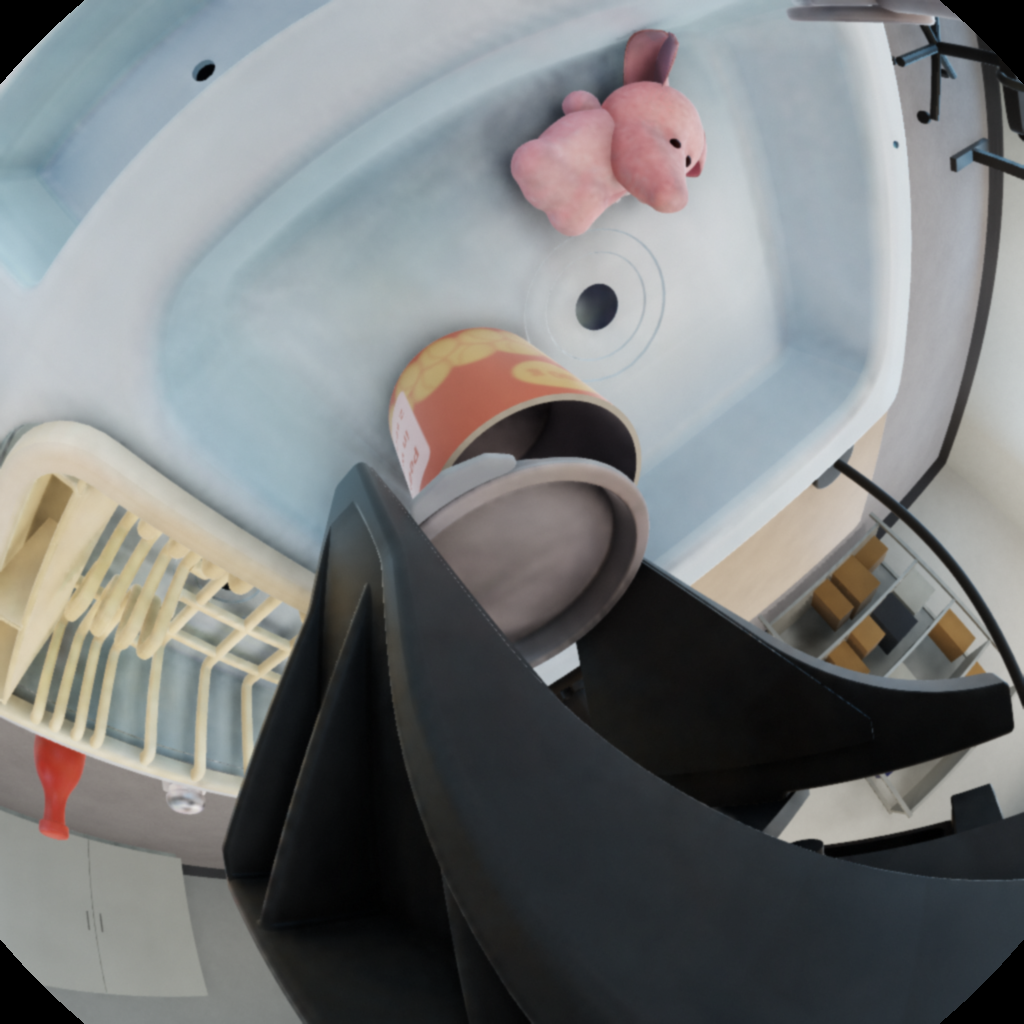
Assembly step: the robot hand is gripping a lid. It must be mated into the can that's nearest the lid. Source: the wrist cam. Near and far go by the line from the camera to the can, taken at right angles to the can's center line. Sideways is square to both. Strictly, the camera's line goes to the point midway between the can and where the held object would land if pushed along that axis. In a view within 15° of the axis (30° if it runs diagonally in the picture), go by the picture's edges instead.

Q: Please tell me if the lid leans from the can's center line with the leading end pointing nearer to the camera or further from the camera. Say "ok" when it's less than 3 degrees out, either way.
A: ok
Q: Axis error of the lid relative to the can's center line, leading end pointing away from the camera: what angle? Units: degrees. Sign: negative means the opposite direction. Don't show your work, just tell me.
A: -2
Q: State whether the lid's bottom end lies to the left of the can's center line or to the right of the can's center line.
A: Left
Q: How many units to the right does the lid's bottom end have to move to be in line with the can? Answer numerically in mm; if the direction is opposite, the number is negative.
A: 16.4
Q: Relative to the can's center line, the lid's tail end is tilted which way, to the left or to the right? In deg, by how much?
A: 3 degrees right
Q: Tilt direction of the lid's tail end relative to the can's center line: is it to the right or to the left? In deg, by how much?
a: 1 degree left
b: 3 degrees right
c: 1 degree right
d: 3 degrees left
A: b
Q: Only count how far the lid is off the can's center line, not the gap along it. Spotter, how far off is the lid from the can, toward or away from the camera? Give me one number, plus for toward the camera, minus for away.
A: +8.5 mm
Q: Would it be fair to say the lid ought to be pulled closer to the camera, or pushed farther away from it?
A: pushed
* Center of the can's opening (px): (541, 502)
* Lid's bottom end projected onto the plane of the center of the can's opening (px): (473, 516)
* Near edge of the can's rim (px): (498, 419)
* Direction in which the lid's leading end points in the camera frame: [-0.43, -0.60, 0.67]
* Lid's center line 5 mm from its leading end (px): (512, 588)
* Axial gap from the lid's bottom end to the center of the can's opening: 19.8 mm
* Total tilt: 4 degrees
